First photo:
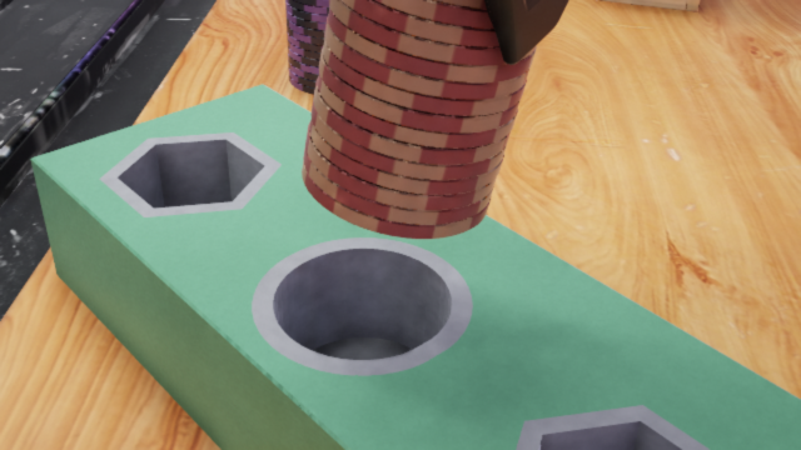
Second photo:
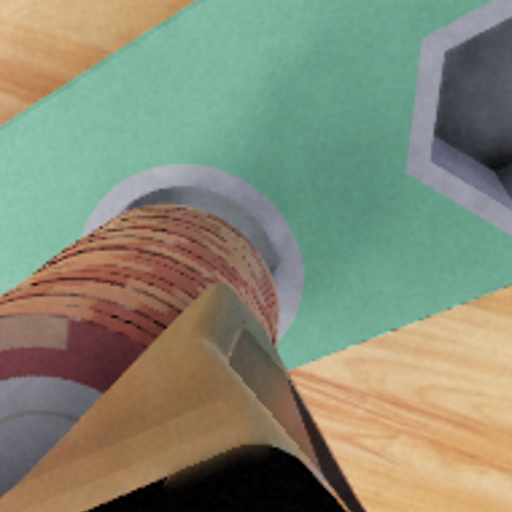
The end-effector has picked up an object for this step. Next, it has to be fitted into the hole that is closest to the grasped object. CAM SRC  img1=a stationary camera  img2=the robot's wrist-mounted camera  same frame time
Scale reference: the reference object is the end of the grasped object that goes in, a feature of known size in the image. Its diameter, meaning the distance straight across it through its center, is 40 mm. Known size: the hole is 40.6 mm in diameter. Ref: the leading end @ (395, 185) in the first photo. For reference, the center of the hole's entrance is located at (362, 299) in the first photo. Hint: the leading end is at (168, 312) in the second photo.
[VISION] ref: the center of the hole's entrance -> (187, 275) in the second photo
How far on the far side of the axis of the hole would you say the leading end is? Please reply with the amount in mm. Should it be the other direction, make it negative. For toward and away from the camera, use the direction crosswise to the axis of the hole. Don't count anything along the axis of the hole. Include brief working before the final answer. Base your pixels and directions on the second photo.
The second photo: leading end at (168, 312), hole at (187, 275)
The first photo: leading end at (395, 185), hole at (362, 299)
Let g be the gap along the axis, d the offset away from the second photo's camera, and s the offset to the right in the second photo
s ≈ -0.5 mm
In the second photo it looks 7.5 mm out along the axis: 0.44 g + 0.9 d = 7.5
In the first photo it looks 23.7 mm out along the axis: 0.78 g + 0.12 d - 0.61 s = 23.7
Solving: g = 31.0 mm, d = -6.8 mm
=> -6.8
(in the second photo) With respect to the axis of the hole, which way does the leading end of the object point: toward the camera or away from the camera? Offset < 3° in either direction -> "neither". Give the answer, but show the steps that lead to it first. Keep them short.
Leading end at (168, 312)
10 mm back along its center line: (158, 329)
If it were straight, that would be at (157, 338)
The difference has a component of 8.5 px toward the camera
At about 5.08 px/mm, that's 8.5 / 5.08 = 1.7 mm
Its tail end leans asin(1.7 / 10) = 10° that way, so its leading end points away from the camera
=> Away
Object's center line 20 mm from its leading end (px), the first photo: (415, 99)
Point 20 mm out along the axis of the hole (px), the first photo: (363, 226)
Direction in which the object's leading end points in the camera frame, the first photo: [-0.20, 0.83, 0.53]
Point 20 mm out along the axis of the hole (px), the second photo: (170, 316)
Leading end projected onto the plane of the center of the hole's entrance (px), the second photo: (196, 248)
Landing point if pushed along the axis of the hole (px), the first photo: (392, 302)
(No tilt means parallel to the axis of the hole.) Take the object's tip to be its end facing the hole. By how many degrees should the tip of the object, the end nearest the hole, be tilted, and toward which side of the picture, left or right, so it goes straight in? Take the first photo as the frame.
10° to the right
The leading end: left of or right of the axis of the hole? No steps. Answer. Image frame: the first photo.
Right
